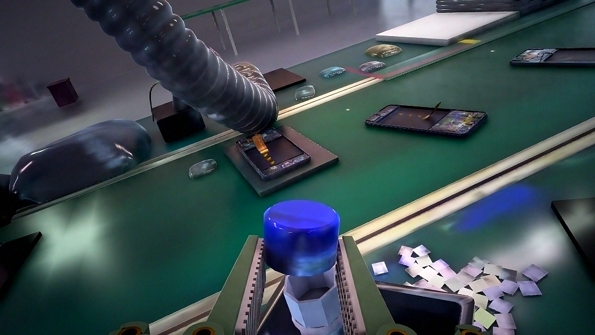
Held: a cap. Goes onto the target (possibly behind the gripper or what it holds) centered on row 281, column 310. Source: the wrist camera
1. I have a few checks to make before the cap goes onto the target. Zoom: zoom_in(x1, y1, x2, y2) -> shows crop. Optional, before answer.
zoom_in(200, 145, 390, 335)
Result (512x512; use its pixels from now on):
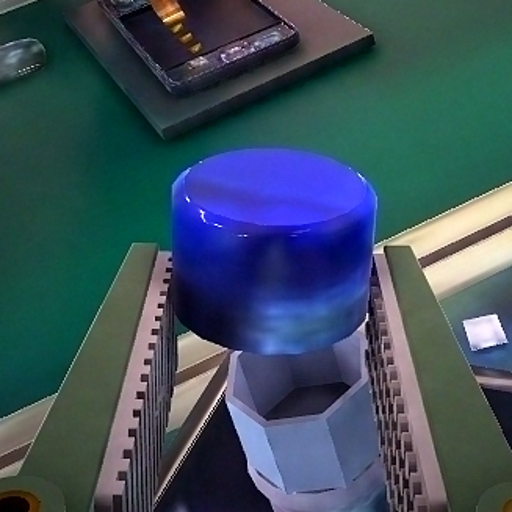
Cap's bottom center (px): (269, 297)
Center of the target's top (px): (297, 366)
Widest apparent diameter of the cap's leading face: 197 px
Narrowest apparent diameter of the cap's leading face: 104 px
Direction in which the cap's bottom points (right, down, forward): [-0.03, 0.95, 0.31]
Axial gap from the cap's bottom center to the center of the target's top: 21.1 mm
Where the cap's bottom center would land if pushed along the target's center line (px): (297, 384)
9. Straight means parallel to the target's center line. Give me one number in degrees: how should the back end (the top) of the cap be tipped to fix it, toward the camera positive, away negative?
+7°
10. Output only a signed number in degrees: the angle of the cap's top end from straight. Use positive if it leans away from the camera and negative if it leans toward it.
7
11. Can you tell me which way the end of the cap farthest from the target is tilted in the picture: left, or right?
Right
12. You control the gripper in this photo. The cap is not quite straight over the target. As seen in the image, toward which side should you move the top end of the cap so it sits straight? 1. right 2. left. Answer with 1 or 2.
2
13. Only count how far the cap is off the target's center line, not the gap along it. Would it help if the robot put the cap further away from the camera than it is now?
Yes
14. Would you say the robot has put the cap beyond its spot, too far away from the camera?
No
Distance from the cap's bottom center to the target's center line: 4.5 mm
